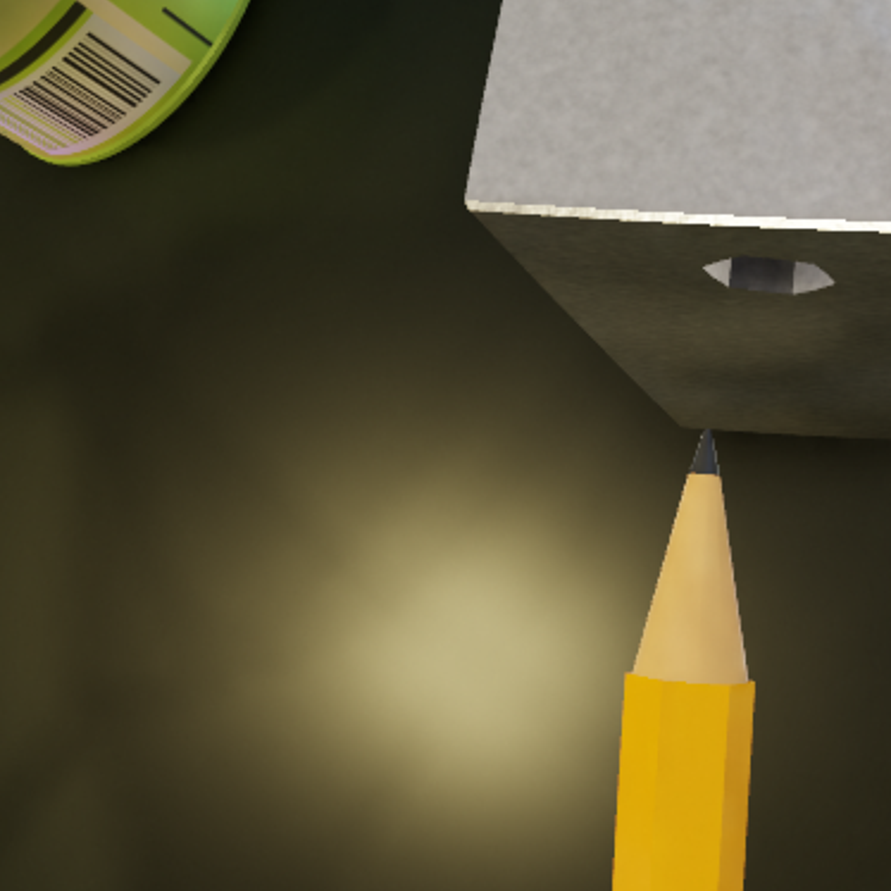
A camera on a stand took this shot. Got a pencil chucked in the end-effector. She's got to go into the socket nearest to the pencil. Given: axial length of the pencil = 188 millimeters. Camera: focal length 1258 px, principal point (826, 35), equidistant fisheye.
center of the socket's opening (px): (769, 275)
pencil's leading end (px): (707, 428)
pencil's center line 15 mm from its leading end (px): (691, 662)
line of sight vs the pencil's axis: 84°
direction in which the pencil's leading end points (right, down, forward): [0.05, -0.91, 0.41]
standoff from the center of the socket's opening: 14 mm
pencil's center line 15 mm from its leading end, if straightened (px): (687, 662)
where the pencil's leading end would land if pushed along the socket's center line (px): (726, 228)
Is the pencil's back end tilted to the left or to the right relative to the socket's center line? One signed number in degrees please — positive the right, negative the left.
1
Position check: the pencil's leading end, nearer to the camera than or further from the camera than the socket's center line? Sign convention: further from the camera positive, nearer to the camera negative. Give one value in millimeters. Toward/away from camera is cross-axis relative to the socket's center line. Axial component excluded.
-10
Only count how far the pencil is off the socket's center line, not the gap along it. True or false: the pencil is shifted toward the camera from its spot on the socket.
True
